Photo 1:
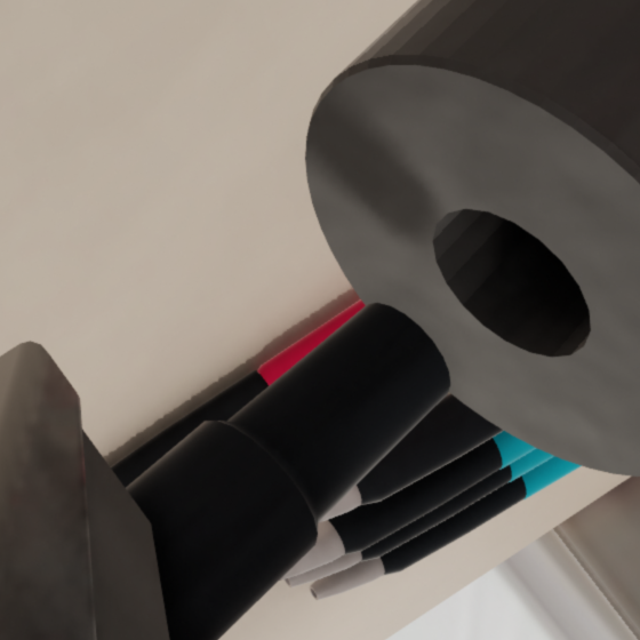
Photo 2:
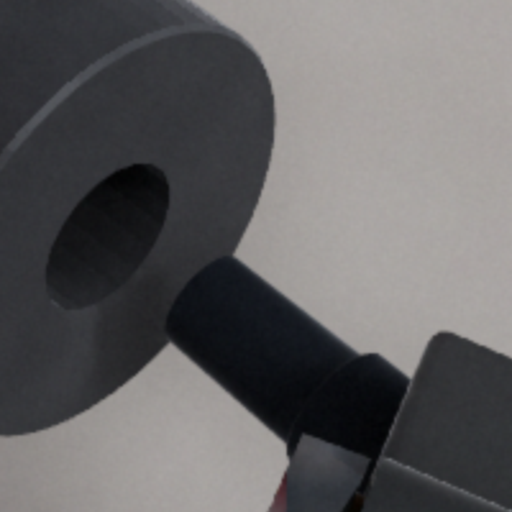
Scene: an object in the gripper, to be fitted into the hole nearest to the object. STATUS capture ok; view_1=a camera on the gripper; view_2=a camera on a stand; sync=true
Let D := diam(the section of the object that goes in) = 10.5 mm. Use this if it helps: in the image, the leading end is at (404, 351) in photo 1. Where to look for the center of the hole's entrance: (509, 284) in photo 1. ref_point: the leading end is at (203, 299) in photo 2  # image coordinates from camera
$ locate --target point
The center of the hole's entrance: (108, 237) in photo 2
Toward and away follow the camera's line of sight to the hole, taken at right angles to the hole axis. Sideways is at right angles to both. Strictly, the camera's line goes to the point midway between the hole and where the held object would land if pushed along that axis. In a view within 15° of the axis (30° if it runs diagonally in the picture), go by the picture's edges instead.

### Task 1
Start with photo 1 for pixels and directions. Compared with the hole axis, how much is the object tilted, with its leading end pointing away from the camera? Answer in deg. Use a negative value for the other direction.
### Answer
0
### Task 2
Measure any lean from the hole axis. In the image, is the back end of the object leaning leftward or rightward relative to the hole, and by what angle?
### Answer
Leftward, 5°
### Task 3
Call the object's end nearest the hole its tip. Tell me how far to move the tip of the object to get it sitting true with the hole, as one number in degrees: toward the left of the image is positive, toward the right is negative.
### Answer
5°
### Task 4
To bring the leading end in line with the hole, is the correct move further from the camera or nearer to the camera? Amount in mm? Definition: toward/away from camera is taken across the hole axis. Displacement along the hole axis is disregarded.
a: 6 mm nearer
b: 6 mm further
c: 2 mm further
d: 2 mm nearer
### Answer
d
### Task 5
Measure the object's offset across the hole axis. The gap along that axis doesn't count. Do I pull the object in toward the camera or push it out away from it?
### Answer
Pull it in toward the camera, 2 mm.
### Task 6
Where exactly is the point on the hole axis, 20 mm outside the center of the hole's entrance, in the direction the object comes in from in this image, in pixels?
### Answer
(323, 490)
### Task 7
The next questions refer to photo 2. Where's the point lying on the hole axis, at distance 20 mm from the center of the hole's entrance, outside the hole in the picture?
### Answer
(298, 380)
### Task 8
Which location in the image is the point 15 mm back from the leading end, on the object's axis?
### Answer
(346, 418)
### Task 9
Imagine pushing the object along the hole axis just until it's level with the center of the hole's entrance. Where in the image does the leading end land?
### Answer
(127, 242)
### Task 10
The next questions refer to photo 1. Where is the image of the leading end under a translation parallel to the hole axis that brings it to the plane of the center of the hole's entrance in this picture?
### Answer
(476, 273)
